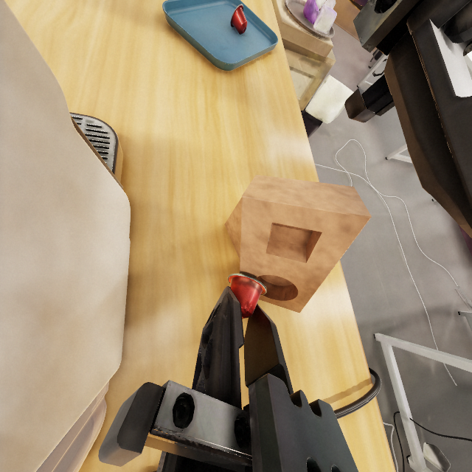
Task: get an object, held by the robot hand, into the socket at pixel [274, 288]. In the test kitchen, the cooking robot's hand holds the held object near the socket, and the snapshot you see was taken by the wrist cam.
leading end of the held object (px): x=246, y=284
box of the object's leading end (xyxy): [227, 272, 267, 294]
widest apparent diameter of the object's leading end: 41 px
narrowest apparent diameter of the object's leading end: 16 px
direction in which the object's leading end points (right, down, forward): [0.33, -0.72, 0.61]
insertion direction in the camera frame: [0.33, -0.63, 0.70]
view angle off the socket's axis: 59 degrees
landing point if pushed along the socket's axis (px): x=247, y=280
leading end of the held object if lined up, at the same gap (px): x=273, y=292

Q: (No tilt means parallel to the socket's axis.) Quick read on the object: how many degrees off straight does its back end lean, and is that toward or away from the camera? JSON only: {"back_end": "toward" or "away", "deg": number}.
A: {"back_end": "away", "deg": 7}

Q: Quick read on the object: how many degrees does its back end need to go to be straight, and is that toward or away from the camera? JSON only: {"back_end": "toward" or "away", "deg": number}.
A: {"back_end": "toward", "deg": 7}

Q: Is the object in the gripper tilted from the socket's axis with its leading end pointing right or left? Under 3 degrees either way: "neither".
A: neither
